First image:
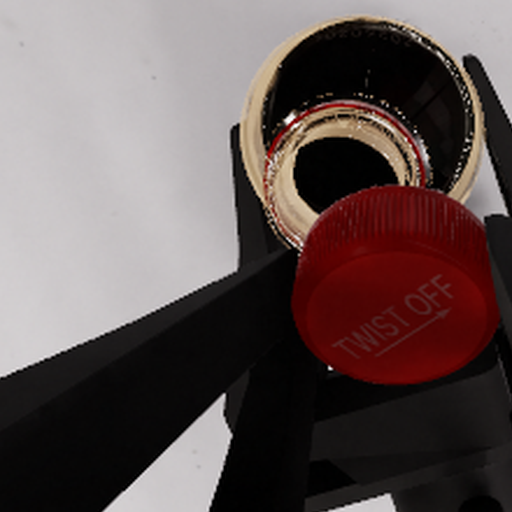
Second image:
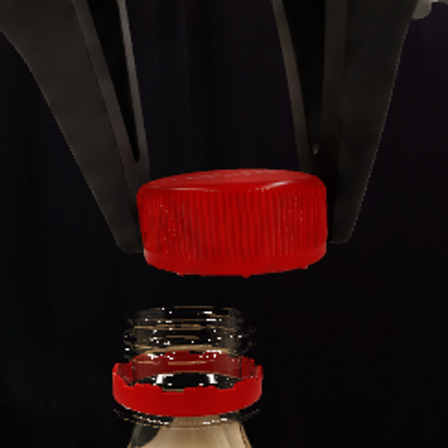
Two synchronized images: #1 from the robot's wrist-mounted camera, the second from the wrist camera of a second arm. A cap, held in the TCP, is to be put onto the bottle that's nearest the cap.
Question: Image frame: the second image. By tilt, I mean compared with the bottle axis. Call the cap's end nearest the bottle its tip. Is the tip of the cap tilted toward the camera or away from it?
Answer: away
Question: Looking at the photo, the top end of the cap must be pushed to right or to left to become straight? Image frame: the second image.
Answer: right
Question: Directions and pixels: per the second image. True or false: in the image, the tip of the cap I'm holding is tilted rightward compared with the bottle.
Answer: True
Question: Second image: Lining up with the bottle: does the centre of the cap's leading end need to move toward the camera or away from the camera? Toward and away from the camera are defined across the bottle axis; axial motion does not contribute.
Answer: away
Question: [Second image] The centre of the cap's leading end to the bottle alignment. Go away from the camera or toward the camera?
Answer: away
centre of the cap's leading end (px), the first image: [399, 262]
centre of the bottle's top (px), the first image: [337, 200]
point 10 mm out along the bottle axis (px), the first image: [330, 218]
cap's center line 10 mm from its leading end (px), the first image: [397, 308]
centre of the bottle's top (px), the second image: [186, 311]
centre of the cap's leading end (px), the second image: [235, 248]
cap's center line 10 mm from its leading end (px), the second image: [230, 190]
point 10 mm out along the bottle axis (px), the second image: [184, 260]
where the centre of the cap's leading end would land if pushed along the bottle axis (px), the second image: [235, 317]
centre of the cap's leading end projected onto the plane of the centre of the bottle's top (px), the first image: [400, 237]
